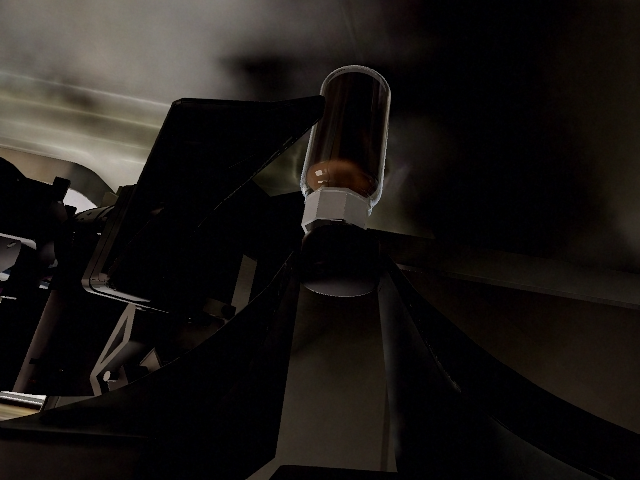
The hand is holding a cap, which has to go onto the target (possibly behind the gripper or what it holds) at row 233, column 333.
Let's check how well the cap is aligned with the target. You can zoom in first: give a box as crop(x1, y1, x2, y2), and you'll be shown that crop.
crop(270, 170, 410, 310)
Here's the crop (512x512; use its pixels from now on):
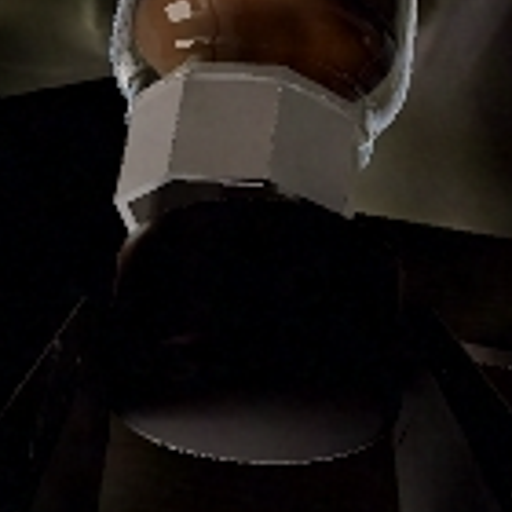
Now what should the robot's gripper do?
Swing the cap's back end 3° left and 8° farther from the camera, pivoting on its leading end. Move the cap 4.1 mm left and 2.7 mm closer to the camera. Then slide it straight on.
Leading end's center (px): (259, 275)
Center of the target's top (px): (233, 230)
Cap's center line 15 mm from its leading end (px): (251, 381)
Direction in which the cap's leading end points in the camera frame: [0.10, -0.86, 0.51]
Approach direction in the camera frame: [0.16, -0.91, 0.38]
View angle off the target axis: 66°
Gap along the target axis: 4.5 mm
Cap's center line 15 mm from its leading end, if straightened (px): (242, 385)
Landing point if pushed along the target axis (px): (263, 243)
